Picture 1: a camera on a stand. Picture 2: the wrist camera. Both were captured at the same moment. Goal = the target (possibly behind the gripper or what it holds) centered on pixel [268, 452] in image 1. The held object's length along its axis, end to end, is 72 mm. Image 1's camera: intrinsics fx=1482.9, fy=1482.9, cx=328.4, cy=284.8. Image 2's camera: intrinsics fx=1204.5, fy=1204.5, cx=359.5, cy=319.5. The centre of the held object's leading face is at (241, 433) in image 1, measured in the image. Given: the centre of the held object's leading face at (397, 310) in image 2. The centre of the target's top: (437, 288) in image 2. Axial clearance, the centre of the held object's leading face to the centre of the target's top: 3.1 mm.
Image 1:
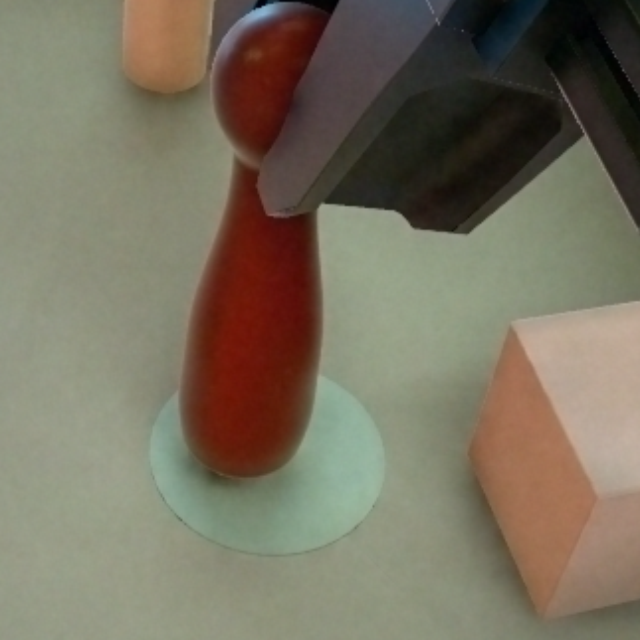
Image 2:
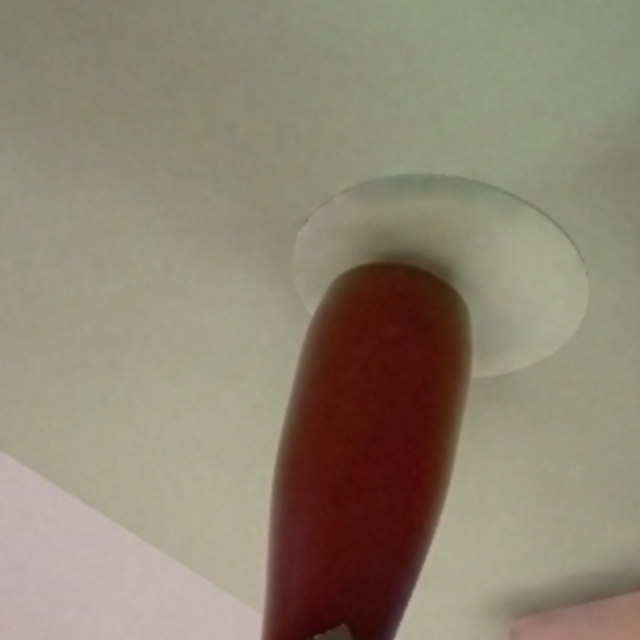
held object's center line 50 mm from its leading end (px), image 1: (277, 168)
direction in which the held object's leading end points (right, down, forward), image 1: [-0.13, 0.70, 0.71]
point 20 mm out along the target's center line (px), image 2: (412, 431)
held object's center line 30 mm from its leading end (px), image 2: (347, 537)
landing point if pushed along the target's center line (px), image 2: (401, 290)
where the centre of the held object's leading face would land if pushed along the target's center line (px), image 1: (239, 446)
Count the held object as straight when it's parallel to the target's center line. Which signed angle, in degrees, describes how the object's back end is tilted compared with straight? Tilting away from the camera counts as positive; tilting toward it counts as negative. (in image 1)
+1.8°
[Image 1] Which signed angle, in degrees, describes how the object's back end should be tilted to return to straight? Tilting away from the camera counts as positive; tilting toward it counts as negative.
-1.8°
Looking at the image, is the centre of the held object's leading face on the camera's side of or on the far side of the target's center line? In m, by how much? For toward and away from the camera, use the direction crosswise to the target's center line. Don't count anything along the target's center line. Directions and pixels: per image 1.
far side, 0.0003 m
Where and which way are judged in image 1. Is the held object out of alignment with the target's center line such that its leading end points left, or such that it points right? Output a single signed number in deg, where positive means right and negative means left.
0.3
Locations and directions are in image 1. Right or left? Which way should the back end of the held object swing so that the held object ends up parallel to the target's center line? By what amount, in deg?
right, 0.3°
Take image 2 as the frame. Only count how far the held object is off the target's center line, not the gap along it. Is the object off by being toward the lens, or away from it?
Away from the lens, 1.5 mm.
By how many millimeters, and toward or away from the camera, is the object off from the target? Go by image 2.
1.5 mm away from the camera.
